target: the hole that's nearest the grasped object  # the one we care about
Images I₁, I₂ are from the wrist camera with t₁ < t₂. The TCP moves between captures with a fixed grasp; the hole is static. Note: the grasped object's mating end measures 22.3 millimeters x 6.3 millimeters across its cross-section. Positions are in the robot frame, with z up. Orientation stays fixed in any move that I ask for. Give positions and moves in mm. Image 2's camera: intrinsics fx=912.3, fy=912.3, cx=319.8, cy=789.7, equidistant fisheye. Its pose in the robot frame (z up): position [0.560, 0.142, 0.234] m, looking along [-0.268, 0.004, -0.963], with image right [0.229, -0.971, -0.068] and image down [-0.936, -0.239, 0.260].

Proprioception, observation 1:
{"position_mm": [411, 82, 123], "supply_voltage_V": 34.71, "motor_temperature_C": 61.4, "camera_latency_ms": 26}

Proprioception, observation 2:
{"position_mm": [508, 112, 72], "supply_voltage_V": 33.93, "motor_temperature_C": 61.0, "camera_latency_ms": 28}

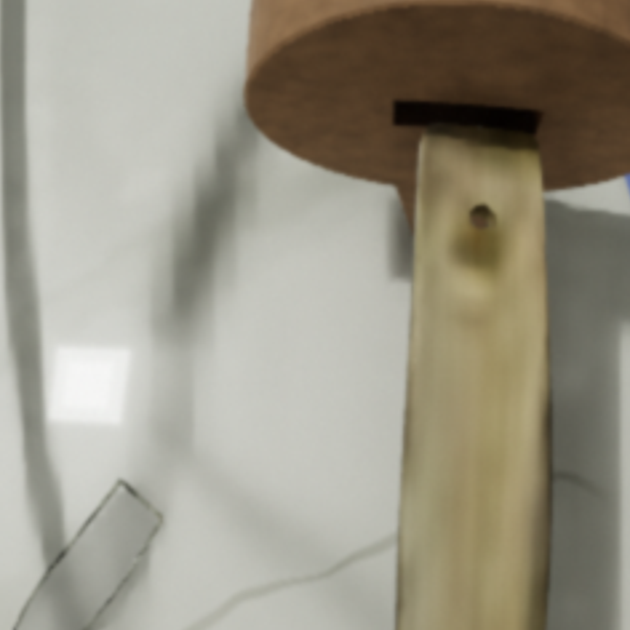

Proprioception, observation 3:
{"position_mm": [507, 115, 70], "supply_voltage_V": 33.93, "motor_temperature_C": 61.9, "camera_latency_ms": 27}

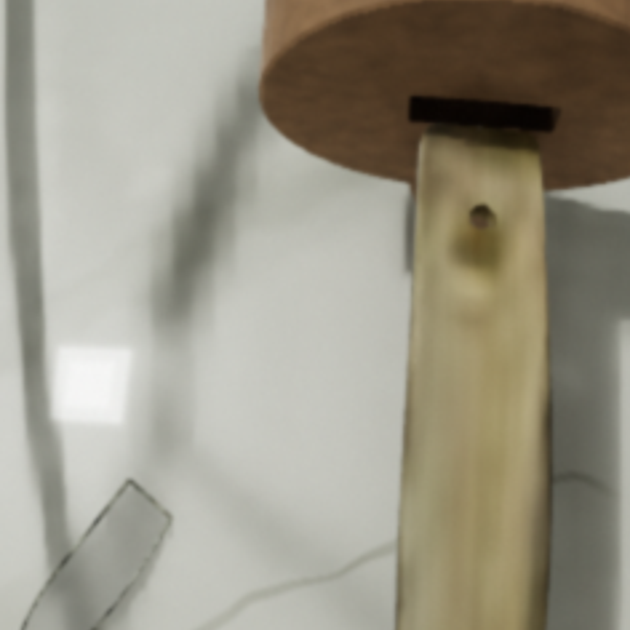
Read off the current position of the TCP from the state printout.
[507, 115, 70]
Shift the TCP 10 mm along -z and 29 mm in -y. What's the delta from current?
[0, -29, -10]
